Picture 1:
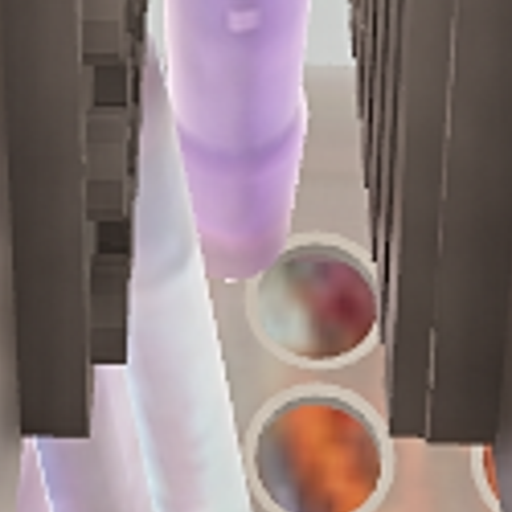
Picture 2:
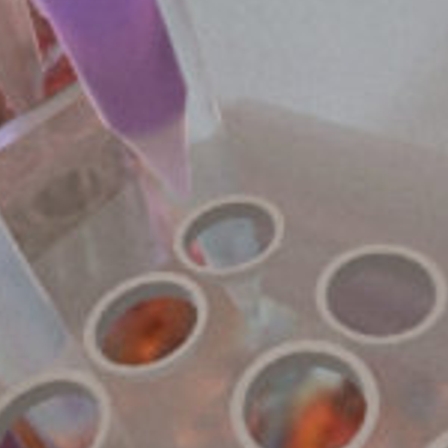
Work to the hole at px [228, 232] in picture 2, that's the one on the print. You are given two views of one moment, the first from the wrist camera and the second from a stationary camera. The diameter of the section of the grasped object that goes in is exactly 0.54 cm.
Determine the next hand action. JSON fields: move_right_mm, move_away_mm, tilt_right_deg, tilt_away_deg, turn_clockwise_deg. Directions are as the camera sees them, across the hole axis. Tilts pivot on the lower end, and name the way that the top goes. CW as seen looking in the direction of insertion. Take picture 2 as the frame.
{"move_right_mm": 3.9, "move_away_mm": -7.6, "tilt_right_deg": 4, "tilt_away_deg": 4, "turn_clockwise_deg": 0}
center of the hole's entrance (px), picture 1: [317, 299]
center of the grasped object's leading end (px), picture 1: [229, 275]
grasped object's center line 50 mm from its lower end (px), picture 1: [234, 82]
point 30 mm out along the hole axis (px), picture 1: [330, 164]
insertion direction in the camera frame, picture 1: [0.04, 0.53, 0.85]
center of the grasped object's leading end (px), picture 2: [186, 198]
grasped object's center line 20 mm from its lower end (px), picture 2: [131, 73]
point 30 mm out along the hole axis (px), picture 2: [163, 2]
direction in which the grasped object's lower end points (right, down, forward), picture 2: [0.22, 0.70, 0.68]
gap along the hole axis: 0.9 mm
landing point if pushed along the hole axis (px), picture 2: [187, 203]
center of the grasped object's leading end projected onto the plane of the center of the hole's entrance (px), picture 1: [229, 278]
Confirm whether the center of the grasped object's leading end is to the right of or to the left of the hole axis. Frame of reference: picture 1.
left
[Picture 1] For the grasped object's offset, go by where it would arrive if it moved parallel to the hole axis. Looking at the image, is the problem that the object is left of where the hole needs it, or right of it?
It's left of it.
